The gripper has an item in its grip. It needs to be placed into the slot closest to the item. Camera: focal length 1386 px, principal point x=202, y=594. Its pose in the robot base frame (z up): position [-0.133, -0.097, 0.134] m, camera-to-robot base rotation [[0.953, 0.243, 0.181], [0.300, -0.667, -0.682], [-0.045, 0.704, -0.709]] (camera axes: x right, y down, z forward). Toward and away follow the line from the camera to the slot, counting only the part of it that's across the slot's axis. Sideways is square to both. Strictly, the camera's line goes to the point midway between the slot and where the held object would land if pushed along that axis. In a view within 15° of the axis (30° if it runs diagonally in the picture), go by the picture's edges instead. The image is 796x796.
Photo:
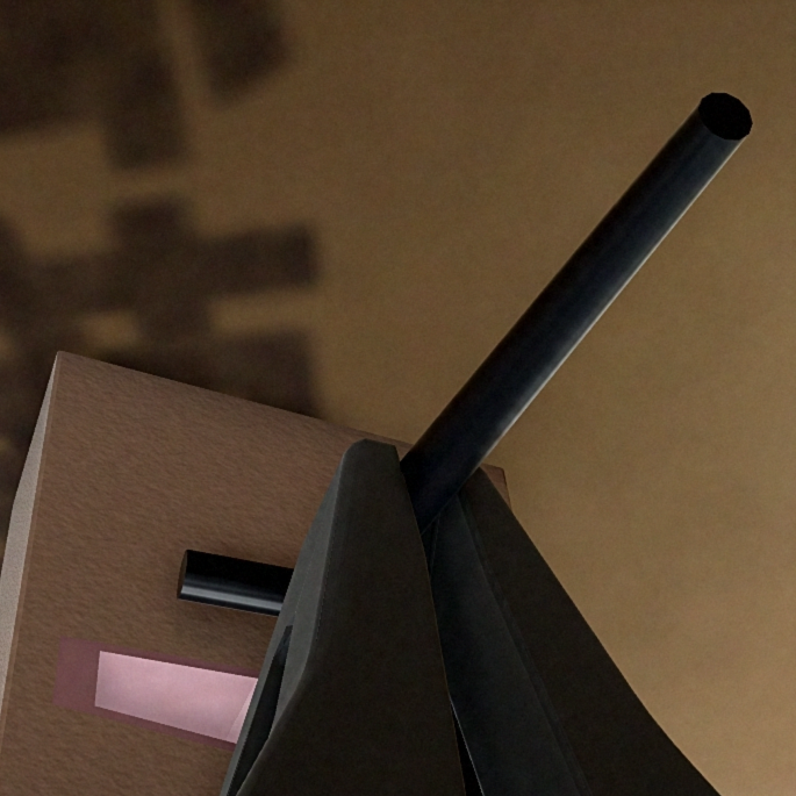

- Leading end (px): x=320, y=608
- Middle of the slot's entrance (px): x=257, y=712
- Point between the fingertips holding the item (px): x=390, y=502
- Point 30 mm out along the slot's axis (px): x=384, y=475
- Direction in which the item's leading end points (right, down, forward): [-0.19, 0.33, 0.92]
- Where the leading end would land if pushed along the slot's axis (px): x=305, y=637
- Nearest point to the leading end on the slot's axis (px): x=272, y=684
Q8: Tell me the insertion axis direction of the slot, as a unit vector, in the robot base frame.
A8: [0.00, -1.00, 0.00]
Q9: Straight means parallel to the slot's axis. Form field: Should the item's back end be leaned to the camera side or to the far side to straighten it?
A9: The back end should be leaned 24° to the far side.
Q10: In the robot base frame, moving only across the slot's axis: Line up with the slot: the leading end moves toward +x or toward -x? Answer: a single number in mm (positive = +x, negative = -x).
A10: -4.8
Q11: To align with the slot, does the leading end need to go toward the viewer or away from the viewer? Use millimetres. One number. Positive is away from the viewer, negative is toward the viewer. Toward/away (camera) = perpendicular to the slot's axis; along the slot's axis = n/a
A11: -12.1
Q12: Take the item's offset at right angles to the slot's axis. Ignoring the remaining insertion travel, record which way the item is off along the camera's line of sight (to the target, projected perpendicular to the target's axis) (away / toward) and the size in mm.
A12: Away, 12.1 mm
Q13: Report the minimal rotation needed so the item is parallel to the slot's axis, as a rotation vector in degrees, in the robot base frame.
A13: [-24, 0, -4]
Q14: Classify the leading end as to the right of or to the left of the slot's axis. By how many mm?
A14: 0.6 mm right
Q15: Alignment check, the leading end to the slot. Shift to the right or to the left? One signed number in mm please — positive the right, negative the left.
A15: -0.6
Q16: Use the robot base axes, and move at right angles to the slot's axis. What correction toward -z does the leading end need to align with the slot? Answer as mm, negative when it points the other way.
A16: -11.1
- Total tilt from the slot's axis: 25 deg
